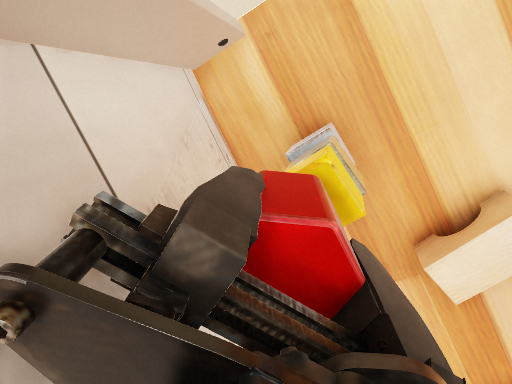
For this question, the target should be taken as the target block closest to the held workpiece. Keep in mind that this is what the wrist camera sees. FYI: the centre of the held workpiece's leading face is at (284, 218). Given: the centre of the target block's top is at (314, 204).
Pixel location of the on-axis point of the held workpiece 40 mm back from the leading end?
(286, 279)
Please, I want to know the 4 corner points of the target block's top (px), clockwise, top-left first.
(264, 193), (327, 154), (367, 215), (302, 249)
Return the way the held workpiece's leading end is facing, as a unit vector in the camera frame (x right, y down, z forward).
[0.06, -0.34, 0.94]
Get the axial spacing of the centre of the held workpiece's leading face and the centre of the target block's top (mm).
9 mm
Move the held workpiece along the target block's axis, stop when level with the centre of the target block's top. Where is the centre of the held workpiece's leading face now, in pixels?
(287, 211)
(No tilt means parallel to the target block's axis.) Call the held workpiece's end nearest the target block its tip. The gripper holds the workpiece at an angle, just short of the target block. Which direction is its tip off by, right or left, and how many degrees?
Left, 11.0 degrees
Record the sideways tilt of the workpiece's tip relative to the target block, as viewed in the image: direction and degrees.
Left, 11.0°
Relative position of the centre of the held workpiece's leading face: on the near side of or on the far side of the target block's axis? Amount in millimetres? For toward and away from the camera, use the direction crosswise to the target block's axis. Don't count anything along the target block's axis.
Far side, 7 mm
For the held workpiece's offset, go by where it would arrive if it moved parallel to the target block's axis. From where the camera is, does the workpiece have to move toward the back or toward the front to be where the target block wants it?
front
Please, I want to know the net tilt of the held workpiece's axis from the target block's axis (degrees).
11.0 degrees
